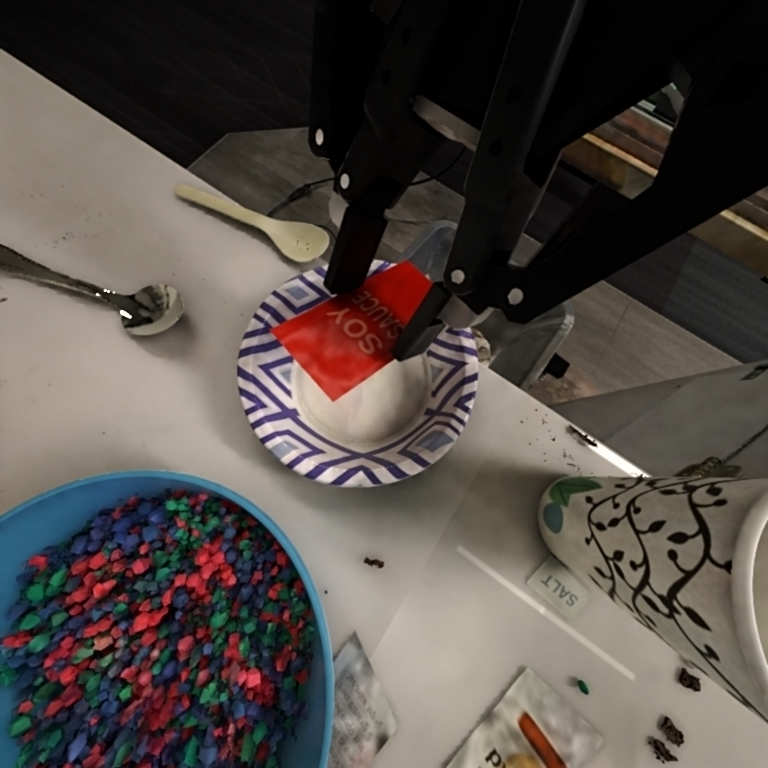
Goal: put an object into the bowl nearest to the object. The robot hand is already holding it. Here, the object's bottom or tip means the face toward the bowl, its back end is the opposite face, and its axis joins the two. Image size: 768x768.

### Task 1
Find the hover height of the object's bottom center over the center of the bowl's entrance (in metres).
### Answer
0.034
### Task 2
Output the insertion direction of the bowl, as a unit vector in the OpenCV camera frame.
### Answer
[-0.05, 0.23, 0.97]
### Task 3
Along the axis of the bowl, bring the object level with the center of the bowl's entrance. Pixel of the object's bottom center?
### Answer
(373, 346)
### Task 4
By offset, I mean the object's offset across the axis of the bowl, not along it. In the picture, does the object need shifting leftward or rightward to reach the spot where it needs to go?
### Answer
It needs shifting leftward.
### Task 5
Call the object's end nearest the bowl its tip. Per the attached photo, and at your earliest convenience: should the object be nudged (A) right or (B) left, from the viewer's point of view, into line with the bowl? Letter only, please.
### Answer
B
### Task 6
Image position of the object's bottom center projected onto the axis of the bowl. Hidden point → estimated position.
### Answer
(360, 339)
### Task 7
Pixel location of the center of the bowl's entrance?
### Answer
(362, 361)
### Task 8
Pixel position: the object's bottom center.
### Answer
(373, 322)
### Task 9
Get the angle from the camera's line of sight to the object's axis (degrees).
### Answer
39
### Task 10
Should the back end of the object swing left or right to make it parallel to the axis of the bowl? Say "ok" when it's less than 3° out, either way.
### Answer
Left
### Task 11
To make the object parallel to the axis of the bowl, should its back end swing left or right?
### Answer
Left
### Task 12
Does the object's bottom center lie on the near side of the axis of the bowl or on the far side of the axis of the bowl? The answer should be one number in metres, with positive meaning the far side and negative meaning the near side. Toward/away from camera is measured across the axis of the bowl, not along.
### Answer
+0.009
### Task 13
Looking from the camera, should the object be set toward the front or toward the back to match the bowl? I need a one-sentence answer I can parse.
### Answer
It should be set toward the front.
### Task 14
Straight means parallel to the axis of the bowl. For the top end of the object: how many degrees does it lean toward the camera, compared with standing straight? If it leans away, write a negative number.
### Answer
-12°
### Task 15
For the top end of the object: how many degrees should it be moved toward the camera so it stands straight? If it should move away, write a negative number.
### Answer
+12°
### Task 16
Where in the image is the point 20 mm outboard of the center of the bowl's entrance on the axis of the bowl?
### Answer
(361, 349)
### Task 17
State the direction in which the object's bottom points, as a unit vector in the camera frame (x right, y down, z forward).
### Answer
[-0.11, 0.42, 0.90]
